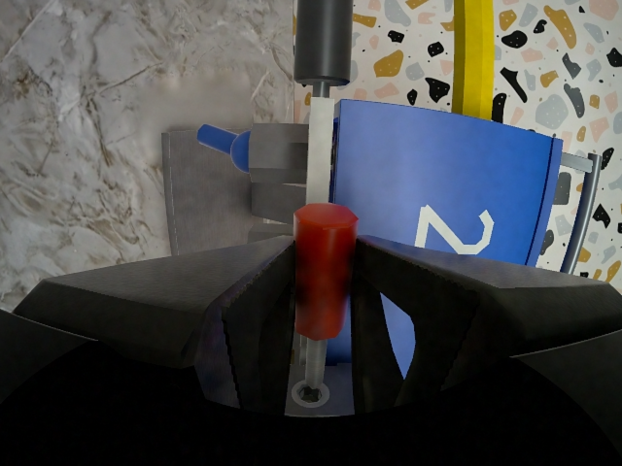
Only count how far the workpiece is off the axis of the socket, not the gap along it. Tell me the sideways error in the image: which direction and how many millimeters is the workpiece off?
Right, 1.0 mm

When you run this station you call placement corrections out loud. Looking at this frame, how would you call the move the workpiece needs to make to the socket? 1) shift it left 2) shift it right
1

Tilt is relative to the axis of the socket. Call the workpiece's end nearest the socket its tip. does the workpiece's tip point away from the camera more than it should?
yes

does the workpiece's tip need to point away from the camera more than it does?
no
